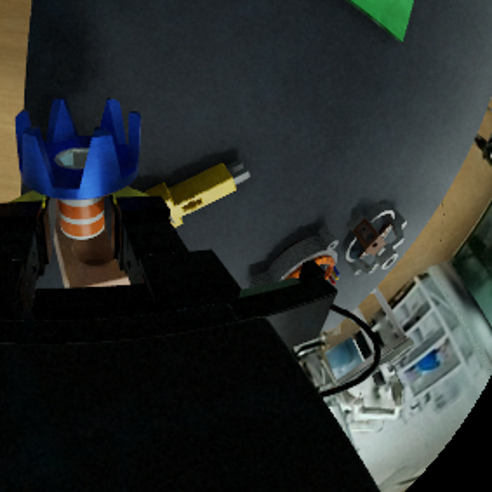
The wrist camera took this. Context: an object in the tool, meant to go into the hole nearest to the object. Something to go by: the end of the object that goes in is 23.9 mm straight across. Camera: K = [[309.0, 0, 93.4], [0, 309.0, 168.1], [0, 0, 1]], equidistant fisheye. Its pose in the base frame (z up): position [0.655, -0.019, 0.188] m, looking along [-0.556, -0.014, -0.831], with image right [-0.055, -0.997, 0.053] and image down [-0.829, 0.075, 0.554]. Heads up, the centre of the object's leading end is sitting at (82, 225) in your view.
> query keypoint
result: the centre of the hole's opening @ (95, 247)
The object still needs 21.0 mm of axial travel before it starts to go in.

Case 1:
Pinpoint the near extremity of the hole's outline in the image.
(96, 266)
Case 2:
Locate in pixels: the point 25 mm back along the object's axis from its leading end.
(80, 186)
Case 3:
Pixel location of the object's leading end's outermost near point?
(82, 239)
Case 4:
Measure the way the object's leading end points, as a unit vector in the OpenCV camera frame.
[0.02, 0.89, 0.46]
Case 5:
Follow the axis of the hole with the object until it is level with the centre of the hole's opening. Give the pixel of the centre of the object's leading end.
(83, 250)
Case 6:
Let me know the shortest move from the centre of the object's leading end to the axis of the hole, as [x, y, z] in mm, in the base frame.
[-0.3, -7.0, -1.8]
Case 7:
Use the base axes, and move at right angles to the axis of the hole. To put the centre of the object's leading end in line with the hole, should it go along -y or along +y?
-y
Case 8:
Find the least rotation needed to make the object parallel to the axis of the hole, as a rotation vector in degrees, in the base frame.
[0, -6, 0]
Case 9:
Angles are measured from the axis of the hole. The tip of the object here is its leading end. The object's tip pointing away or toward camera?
toward
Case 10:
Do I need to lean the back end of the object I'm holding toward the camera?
Yes.
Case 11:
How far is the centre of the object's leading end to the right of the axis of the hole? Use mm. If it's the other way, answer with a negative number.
-6.9
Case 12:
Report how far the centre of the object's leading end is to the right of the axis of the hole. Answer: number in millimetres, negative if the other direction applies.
-6.9
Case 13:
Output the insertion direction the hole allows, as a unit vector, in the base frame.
[-1.00, 0.04, 0.00]
